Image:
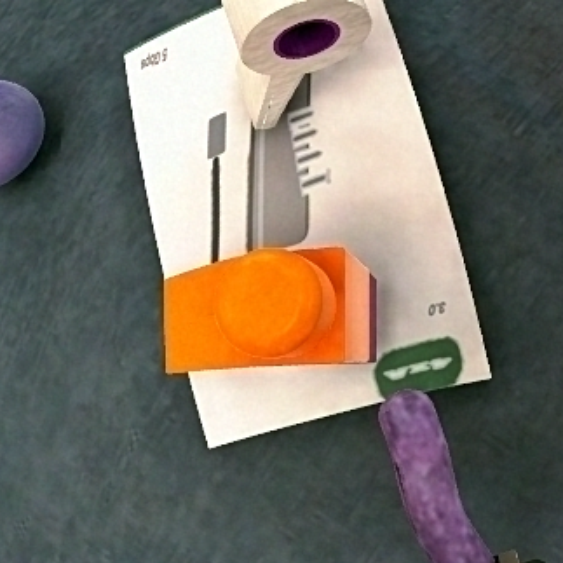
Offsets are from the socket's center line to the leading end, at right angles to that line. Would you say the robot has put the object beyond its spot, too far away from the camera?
No
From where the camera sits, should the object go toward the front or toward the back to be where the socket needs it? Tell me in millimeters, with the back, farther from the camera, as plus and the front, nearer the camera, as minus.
+5 mm
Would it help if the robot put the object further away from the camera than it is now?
Yes
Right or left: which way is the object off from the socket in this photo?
It's off to the left.
